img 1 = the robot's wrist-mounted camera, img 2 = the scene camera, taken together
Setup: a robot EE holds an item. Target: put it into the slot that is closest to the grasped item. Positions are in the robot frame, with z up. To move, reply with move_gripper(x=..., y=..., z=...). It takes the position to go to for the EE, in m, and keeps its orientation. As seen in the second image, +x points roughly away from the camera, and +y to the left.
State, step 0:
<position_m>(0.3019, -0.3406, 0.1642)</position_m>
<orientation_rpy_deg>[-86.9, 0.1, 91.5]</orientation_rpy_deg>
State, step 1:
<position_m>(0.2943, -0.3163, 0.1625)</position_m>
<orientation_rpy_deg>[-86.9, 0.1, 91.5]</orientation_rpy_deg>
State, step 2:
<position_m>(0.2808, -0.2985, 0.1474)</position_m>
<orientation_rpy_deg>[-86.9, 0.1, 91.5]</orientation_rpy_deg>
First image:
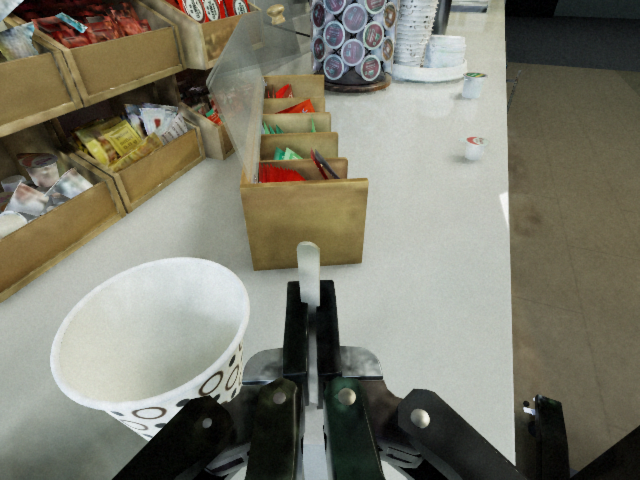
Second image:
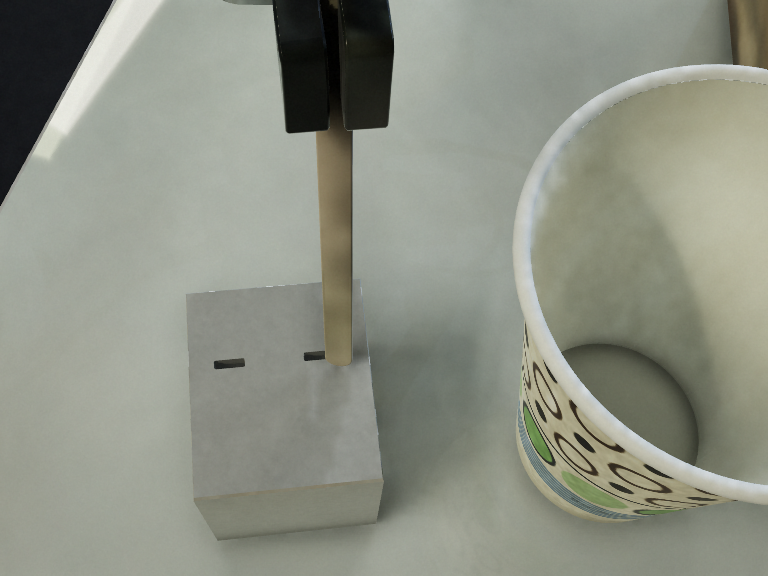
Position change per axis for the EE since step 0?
(-0.0211, 0.0421, -0.0168)

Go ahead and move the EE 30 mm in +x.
move_gripper(x=0.3108, y=-0.2985, z=0.1474)
